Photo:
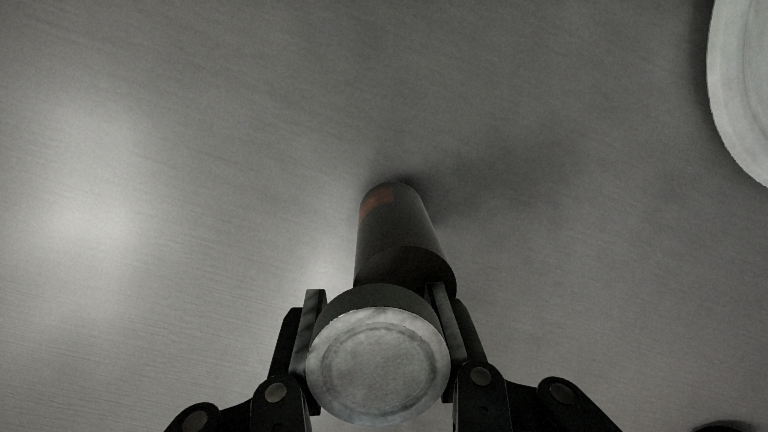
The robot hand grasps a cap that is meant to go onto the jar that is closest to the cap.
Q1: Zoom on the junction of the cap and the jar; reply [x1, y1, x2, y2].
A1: [260, 130, 510, 380]
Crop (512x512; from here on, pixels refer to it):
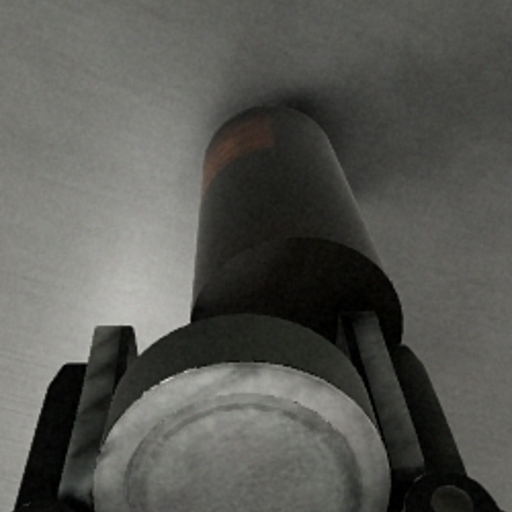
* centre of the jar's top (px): [296, 333]
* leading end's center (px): [240, 432]
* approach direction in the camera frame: [-0.04, -0.37, 0.93]
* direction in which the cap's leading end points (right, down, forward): [-0.04, -0.31, 0.95]
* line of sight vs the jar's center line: 35°
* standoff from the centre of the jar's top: 0.025 m
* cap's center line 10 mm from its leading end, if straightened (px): [242, 483]
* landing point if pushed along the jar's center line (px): [237, 336]
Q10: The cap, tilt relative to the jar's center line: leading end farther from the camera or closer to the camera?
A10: farther
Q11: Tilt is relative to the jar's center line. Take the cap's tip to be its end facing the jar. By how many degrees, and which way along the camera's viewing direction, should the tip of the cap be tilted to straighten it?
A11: 3° toward the camera
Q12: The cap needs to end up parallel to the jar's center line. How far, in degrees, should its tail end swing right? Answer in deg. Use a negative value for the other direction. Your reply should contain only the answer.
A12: 0
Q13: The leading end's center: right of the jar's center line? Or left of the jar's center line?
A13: left
